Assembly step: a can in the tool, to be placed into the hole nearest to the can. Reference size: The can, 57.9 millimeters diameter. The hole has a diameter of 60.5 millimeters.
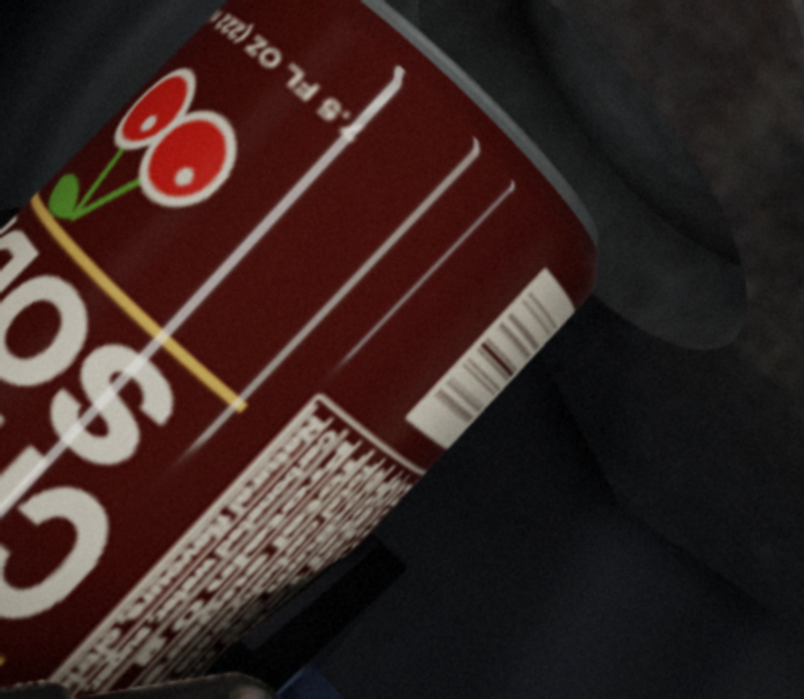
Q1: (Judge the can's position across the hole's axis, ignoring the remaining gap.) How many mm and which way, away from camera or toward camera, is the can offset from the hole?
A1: 3 mm away from the camera.

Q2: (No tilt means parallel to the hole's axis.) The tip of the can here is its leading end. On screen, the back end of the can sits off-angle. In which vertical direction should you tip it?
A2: Up

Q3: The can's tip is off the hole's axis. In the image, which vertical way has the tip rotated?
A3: Up

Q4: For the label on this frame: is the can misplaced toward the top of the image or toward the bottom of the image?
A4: Top

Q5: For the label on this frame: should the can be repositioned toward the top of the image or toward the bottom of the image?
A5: Bottom

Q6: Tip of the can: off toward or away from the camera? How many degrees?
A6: Toward, 12°
